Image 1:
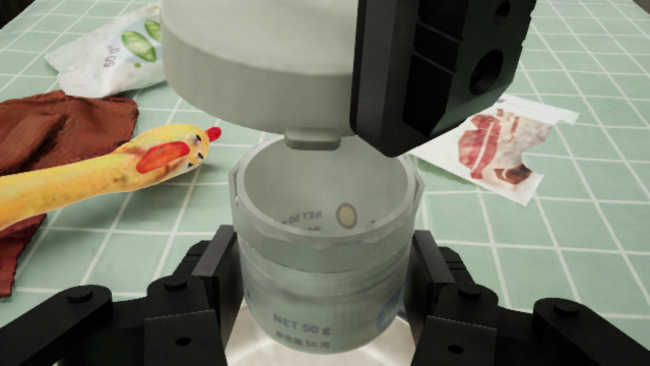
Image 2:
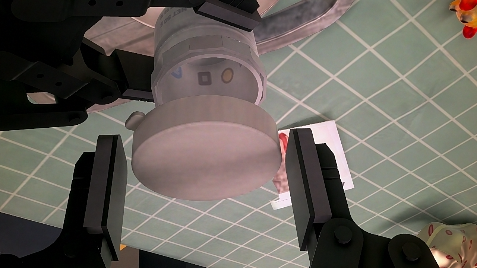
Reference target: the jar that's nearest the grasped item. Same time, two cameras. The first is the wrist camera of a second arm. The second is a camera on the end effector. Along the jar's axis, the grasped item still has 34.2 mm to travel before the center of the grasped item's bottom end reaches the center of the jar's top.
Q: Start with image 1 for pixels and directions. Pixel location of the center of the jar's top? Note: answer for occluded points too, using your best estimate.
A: (326, 174)
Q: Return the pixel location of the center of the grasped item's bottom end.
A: (300, 72)
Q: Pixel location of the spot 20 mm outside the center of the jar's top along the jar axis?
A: (328, 106)
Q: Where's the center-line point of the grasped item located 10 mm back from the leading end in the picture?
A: (305, 23)
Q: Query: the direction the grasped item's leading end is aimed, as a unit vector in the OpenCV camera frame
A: [-0.11, 0.80, 0.59]
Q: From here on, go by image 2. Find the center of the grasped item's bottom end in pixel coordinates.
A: (201, 139)
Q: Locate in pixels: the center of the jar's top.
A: (210, 95)
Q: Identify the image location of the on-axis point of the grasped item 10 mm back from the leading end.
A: (202, 162)
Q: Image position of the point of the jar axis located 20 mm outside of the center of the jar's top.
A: (213, 130)
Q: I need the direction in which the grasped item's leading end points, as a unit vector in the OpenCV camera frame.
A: [-0.08, -0.82, 0.57]
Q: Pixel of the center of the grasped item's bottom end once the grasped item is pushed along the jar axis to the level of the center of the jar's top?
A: (197, 76)
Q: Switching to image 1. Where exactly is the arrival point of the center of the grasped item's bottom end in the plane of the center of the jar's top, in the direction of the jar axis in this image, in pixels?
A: (302, 203)
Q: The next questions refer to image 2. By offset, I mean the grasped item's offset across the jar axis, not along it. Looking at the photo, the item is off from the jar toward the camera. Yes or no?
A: Yes
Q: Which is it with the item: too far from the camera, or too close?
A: Too close to the camera, 11.8 mm.
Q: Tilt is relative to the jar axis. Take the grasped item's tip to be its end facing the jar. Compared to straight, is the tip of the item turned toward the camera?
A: Yes
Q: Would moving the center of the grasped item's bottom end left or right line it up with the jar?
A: right
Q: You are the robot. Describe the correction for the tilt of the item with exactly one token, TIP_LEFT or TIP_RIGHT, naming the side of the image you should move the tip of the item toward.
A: TIP_LEFT
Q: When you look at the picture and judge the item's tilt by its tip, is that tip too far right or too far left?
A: The tip is too far right.
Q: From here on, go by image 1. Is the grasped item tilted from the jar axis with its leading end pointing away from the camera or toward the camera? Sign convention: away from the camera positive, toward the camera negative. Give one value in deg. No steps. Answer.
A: -2
